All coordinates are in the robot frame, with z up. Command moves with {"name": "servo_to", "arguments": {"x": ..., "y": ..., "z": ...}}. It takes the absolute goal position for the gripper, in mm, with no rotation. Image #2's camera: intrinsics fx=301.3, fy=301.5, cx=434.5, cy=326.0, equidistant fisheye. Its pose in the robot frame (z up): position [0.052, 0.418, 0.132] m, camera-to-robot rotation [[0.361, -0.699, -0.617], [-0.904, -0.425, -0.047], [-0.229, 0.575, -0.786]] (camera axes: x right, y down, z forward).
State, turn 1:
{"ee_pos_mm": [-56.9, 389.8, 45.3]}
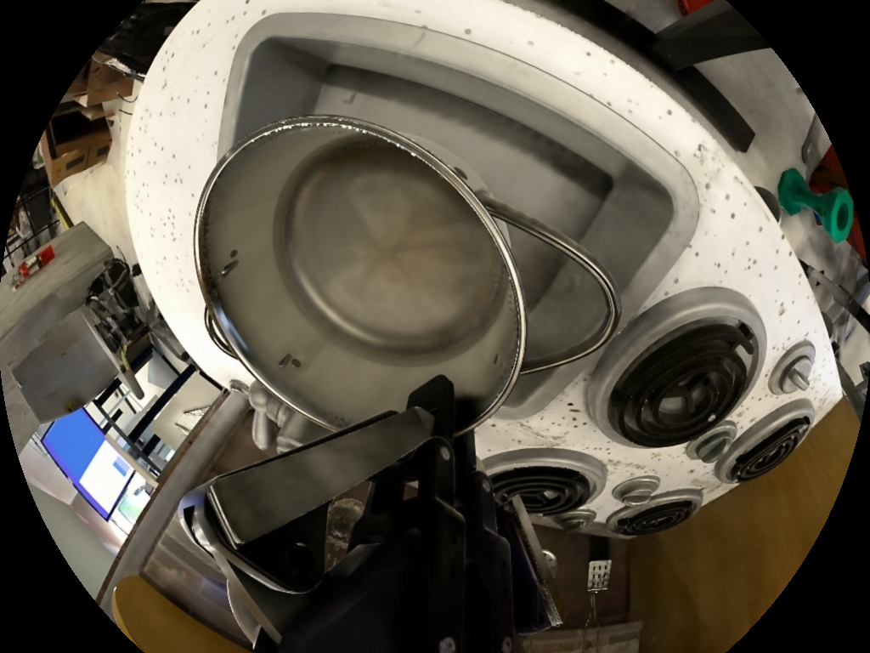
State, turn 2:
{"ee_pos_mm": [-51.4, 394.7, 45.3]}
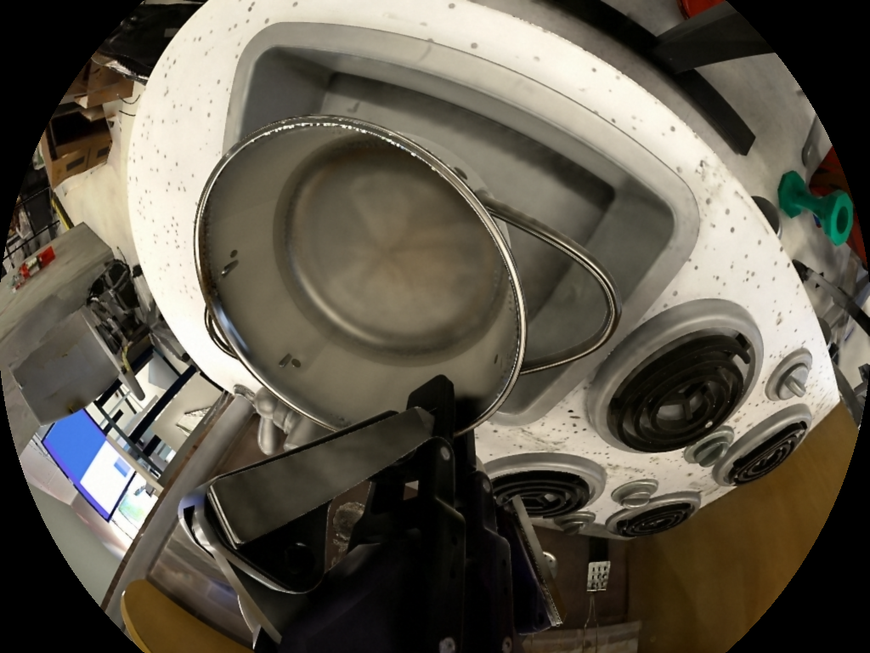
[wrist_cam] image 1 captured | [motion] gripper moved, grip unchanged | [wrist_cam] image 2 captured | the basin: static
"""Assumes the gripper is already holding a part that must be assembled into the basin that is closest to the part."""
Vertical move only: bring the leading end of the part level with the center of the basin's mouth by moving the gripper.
{"name": "servo_to", "arguments": {"x": -51.4, "y": 394.7, "z": 41.8}}
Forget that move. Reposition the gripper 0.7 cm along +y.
{"name": "servo_to", "arguments": {"x": -51.4, "y": 401.7, "z": 45.3}}
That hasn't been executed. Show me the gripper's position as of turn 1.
[-56.9, 389.8, 45.3]
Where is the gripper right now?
[-51.4, 394.7, 45.3]
